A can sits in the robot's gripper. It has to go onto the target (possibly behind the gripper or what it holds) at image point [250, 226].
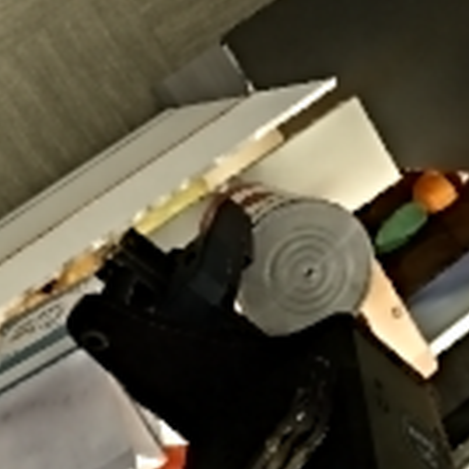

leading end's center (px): (250, 235)
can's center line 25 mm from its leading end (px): (270, 248)
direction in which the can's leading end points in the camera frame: [-0.26, -0.12, 0.96]
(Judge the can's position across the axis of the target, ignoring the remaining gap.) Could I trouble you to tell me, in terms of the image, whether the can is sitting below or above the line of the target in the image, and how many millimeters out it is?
Below, 3.3 mm
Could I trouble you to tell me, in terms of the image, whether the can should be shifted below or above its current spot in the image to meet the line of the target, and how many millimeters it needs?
Above, 3.3 mm
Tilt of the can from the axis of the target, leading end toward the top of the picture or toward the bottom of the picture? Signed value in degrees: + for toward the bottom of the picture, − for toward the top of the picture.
1
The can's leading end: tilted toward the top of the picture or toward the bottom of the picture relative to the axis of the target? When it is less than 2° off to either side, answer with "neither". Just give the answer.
neither
